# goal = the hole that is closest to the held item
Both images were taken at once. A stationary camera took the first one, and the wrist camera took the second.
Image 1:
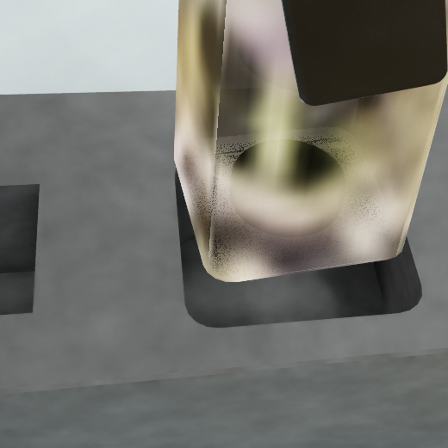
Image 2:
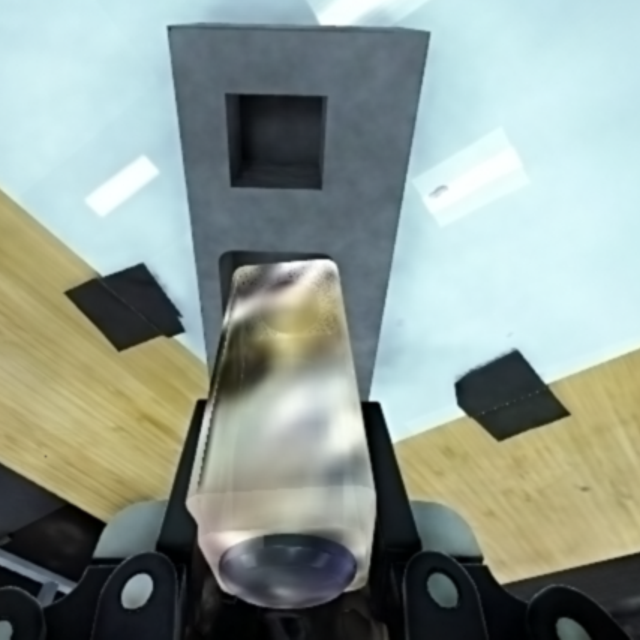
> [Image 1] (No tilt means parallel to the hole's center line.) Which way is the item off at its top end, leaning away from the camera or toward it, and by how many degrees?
Away from the camera, 2.0°
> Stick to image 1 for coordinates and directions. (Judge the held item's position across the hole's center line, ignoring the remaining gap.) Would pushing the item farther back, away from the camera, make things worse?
Yes
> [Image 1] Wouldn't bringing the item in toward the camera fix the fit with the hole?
Yes
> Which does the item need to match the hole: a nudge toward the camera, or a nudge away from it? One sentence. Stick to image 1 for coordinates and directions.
It needs a nudge toward the camera.
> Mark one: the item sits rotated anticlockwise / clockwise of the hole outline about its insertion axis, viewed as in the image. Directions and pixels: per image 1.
anticlockwise
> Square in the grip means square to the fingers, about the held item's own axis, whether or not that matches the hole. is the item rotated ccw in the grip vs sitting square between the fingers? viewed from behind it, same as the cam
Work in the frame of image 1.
yes
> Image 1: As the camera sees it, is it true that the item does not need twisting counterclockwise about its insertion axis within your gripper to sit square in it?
Yes
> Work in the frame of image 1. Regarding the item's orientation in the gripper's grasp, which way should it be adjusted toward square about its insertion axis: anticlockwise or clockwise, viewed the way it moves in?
Clockwise
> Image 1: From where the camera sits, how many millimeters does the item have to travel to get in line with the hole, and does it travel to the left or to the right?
2.2 mm, to the right
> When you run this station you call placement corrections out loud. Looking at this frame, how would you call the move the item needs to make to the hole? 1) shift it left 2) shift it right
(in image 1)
2
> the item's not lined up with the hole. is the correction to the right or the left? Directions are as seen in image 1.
to the right
